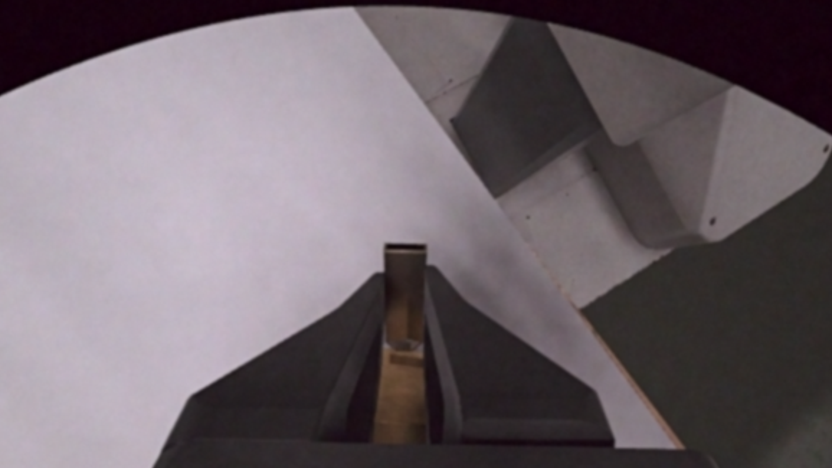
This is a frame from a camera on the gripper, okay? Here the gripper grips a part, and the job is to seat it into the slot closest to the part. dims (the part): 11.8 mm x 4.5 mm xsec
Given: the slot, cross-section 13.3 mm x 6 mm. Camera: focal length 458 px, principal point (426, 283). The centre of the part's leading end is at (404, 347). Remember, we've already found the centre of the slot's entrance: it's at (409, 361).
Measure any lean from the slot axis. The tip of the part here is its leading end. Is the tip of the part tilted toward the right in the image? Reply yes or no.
yes
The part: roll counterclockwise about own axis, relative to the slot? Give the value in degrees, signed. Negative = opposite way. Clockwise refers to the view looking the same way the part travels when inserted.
-0.2
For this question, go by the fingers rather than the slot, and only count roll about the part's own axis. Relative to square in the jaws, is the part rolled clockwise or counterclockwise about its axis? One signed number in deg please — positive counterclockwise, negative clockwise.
0.2
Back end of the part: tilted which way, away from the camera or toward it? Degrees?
Toward the camera, 15.3°
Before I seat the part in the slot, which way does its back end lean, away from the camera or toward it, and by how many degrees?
Toward the camera, by 15.3 degrees.
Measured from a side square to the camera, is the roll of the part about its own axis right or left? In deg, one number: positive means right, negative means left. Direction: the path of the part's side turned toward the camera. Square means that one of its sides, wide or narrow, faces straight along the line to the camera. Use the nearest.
-1.1
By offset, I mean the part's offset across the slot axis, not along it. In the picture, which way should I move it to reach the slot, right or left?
right
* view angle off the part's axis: 45.8°
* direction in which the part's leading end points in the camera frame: [-0.04, 0.81, 0.59]
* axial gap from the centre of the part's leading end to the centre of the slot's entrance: 5 mm
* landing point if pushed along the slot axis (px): (401, 360)
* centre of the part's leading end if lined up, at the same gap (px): (412, 347)
